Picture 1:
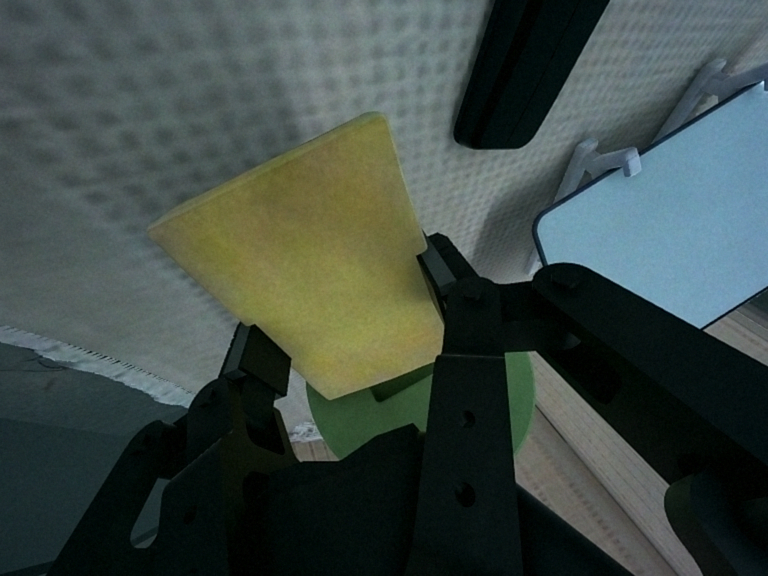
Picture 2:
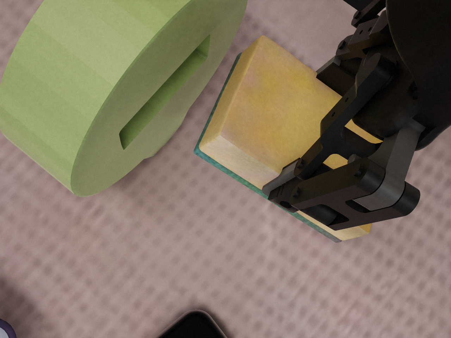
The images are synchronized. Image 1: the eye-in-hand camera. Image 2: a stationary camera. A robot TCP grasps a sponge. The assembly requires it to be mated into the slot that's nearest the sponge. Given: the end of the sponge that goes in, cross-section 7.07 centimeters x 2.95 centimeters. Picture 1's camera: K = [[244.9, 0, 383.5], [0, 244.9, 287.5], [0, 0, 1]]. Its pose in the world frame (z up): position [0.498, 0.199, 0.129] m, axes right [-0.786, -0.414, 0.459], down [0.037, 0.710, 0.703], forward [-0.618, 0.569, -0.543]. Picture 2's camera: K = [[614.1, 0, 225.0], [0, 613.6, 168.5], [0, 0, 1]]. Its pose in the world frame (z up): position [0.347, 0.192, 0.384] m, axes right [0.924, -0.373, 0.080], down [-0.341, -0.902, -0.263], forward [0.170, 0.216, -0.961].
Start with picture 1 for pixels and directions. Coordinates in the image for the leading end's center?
(388, 356)
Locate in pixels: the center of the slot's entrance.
(416, 353)
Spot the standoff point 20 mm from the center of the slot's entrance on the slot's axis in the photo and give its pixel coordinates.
(419, 340)
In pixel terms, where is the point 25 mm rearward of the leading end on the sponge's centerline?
(369, 326)
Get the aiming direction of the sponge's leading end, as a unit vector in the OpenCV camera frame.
[0.36, 0.72, 0.59]
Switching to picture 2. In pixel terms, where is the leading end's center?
(227, 90)
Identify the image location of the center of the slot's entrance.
(166, 92)
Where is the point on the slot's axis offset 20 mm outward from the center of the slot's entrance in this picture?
(195, 115)
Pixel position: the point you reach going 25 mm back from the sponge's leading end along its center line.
(265, 116)
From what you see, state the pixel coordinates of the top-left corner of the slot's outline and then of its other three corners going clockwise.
(210, 32), (207, 57), (123, 151), (118, 132)
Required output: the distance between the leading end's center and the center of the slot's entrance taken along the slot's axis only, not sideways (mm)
24.1
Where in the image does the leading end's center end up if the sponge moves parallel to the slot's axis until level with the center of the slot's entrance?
(192, 63)
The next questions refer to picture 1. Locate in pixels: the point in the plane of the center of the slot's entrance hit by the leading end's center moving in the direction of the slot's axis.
(388, 371)
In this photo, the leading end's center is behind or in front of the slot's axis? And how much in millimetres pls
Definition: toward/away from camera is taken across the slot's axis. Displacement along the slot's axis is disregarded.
13.4 mm in front
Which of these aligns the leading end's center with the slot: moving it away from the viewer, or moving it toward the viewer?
away
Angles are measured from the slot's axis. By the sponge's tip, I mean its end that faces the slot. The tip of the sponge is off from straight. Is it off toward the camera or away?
toward
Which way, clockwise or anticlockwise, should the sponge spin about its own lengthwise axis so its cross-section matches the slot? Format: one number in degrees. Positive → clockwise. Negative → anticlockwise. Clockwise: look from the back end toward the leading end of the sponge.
-15
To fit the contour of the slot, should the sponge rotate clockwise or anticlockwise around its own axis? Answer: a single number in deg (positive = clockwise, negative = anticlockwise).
-15
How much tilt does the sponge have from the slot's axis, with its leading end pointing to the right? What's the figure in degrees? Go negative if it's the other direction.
22
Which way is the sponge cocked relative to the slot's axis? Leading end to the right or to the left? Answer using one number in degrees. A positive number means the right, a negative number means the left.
22
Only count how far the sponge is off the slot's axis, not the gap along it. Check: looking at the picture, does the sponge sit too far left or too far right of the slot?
Too far left
